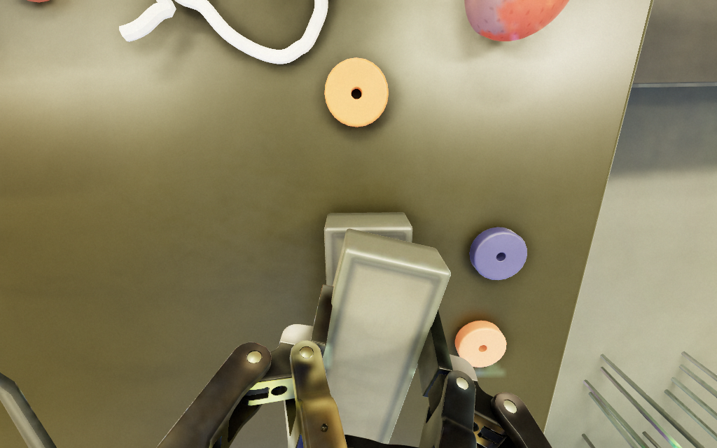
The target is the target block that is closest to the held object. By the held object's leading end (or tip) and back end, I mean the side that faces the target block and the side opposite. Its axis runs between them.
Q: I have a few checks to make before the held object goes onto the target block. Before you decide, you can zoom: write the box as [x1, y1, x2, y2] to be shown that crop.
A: [180, 138, 490, 448]
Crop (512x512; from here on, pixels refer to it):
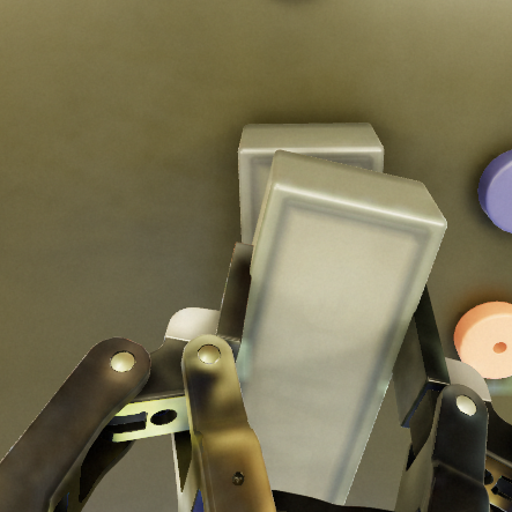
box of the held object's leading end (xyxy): [203, 146, 424, 462]
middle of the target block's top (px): (310, 303)
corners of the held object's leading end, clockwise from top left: (275, 146), (424, 181), (327, 462), (203, 440)
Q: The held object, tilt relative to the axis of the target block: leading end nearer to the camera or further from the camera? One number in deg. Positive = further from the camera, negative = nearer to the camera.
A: 1
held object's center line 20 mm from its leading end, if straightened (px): (306, 361)
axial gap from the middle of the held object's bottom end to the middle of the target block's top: 9.5 mm
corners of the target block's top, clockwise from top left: (236, 148), (385, 146), (370, 429), (249, 432)
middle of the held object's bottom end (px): (304, 321)
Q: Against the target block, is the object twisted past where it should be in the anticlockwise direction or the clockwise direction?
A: clockwise
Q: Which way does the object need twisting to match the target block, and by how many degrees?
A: Counterclockwise, 14°
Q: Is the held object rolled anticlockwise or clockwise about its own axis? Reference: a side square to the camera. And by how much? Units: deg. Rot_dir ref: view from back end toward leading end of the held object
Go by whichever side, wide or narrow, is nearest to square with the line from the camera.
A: 16 degrees clockwise
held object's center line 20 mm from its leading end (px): (305, 360)
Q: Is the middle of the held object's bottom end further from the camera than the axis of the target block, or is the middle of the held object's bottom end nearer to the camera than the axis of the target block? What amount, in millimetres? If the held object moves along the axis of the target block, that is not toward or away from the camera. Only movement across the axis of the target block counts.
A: 0.6 mm further
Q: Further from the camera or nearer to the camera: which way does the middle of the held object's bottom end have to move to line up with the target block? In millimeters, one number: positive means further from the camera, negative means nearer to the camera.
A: -0.6
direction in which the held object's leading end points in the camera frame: [0.00, -0.31, 0.95]
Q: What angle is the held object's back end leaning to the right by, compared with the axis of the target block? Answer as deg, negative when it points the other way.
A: -1
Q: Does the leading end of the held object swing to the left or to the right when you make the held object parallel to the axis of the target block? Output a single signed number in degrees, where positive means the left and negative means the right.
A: 1
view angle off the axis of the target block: 36 degrees
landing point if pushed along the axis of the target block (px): (303, 305)
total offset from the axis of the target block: 3.0 mm
